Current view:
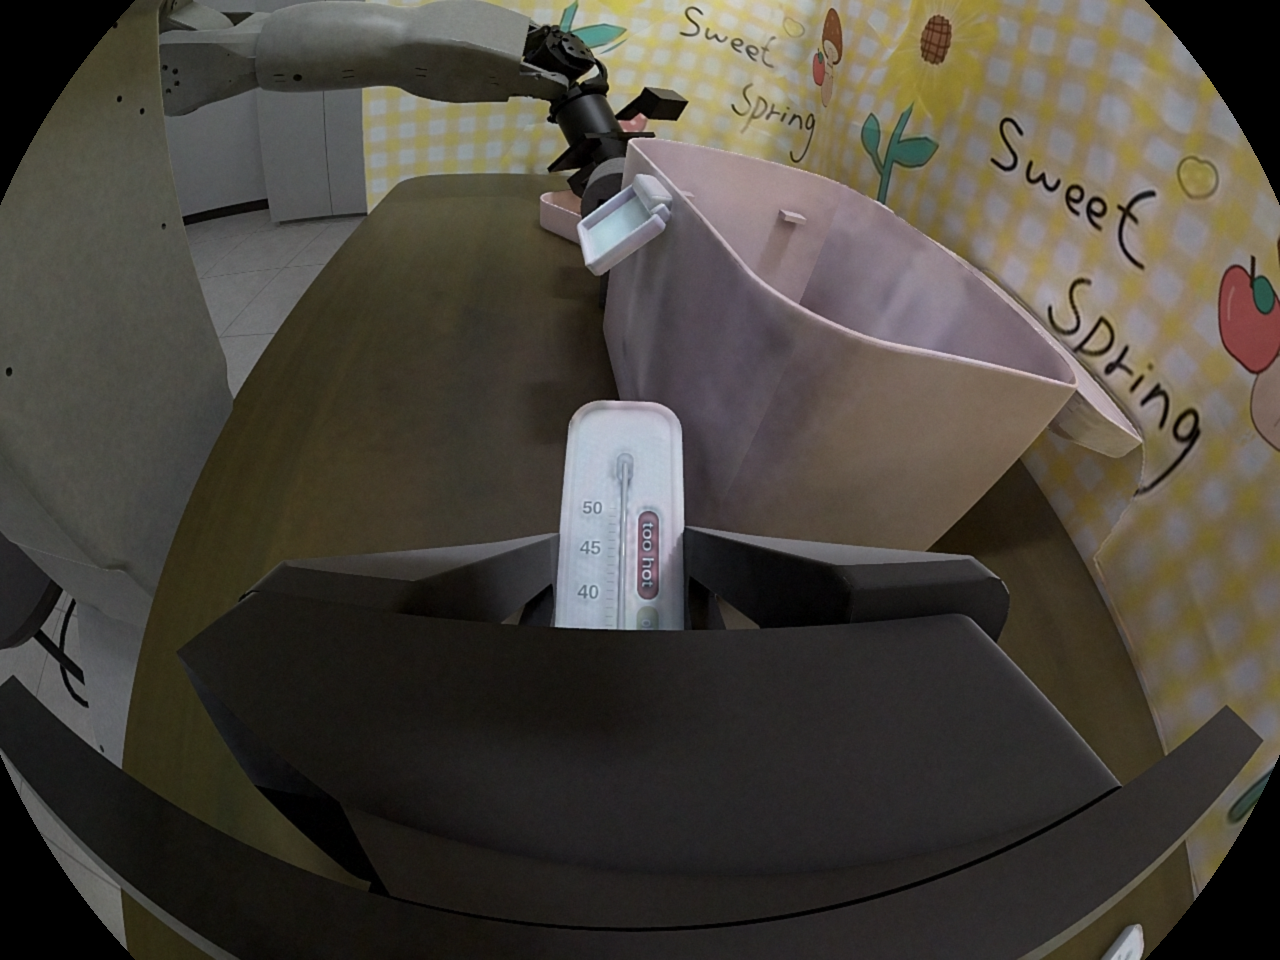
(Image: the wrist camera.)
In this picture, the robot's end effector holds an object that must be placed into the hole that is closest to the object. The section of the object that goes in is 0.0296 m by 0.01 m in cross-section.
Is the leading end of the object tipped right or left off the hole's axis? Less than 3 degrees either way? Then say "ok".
ok
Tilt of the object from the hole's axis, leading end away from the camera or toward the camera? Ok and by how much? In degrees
16 degrees toward
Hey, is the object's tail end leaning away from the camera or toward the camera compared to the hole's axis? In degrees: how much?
16 degrees away
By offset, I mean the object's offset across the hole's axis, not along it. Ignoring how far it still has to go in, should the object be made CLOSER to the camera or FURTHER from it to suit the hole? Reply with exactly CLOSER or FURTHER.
FURTHER
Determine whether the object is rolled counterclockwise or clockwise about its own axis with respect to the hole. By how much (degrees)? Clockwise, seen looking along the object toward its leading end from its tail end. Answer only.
7 degrees counterclockwise
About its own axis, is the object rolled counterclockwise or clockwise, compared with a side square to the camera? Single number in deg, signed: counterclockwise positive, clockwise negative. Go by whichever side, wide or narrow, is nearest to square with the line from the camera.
0
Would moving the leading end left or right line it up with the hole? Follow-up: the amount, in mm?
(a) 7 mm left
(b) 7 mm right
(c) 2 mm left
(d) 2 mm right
a
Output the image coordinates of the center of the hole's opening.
(620, 209)
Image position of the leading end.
(625, 409)
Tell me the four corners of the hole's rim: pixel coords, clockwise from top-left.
(597, 198), (644, 204), (642, 220), (595, 214)
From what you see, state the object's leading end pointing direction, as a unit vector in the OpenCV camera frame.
[0.01, -0.91, 0.42]
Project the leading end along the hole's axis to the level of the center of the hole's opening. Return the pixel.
(631, 197)
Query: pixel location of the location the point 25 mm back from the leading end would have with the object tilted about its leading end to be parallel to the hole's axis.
(624, 477)
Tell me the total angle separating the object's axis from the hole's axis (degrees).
16
